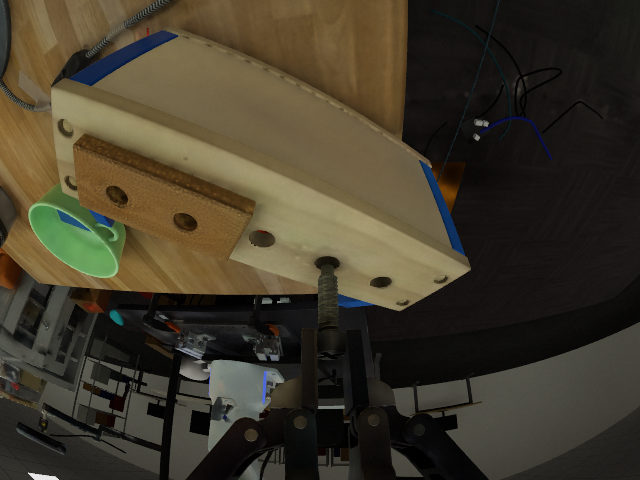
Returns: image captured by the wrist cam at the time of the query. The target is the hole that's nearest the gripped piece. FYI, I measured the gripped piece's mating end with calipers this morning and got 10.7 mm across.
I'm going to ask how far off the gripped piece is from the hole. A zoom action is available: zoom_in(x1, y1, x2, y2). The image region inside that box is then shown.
zoom_in(280, 220, 400, 340)
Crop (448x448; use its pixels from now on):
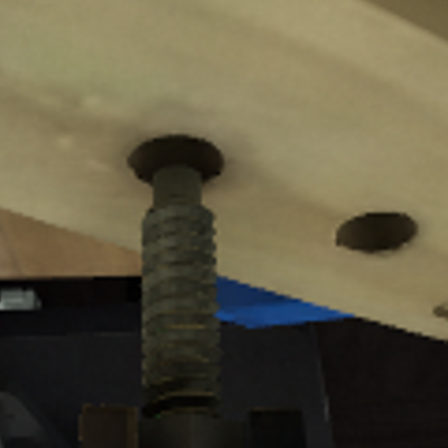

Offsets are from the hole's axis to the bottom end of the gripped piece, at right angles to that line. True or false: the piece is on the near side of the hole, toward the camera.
False

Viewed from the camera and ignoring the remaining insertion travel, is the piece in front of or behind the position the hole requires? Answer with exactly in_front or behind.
behind

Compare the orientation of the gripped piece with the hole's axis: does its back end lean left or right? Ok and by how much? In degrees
right, 1.3°

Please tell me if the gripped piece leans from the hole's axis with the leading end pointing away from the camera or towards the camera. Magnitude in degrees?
towards, 1.8°

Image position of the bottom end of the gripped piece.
[176, 176]

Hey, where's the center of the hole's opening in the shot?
[176, 163]

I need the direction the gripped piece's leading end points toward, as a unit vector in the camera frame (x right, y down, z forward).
[-0.01, -0.79, 0.61]

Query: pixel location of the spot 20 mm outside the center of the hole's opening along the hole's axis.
[176, 280]

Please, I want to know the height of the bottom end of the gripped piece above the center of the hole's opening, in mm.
1 mm

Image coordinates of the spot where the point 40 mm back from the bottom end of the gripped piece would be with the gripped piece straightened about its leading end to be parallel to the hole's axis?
[176, 424]

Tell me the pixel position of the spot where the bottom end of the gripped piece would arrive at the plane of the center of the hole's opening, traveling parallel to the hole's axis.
[176, 170]
